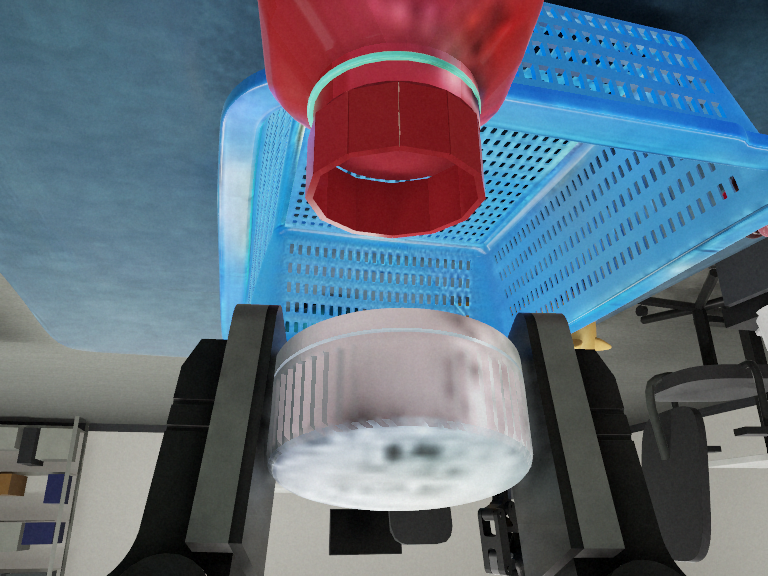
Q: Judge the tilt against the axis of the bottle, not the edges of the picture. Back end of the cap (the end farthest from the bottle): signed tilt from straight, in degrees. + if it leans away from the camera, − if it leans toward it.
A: -14°
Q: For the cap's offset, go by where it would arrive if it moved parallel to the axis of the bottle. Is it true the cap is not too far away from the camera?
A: Yes
